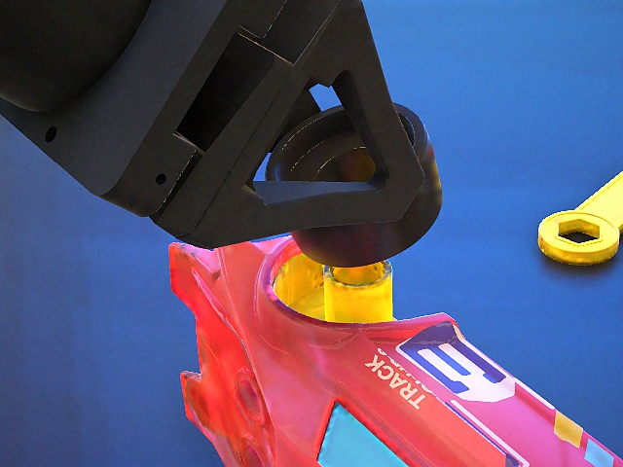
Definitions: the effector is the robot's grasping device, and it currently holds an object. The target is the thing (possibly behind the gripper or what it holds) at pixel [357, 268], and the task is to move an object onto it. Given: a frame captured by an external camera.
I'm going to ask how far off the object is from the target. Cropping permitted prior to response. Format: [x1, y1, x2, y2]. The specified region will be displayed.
[210, 100, 450, 340]
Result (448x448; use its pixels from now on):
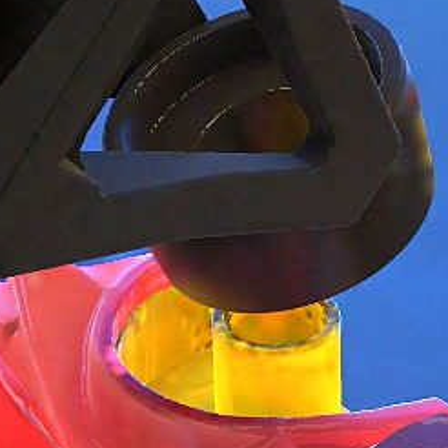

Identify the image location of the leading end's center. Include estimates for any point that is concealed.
[294, 211]

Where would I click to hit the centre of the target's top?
[276, 314]

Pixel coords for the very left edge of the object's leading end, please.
[156, 244]

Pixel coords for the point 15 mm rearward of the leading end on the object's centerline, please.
[265, 138]

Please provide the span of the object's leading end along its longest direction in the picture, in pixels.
290

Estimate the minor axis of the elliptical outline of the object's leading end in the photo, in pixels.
181

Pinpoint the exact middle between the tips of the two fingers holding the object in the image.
[274, 118]

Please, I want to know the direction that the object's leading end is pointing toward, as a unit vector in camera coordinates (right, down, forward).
[0.31, 0.72, 0.62]

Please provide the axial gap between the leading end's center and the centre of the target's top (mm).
18

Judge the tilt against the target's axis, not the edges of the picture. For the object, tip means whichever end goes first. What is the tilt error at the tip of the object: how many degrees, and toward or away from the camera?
9° away from the camera

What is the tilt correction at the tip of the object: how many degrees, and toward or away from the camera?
9° toward the camera

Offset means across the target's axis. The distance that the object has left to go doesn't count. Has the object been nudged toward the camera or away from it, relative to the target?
Away from it

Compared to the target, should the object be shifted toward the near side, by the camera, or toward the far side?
Toward the near side, 2 mm.

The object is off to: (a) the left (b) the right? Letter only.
b
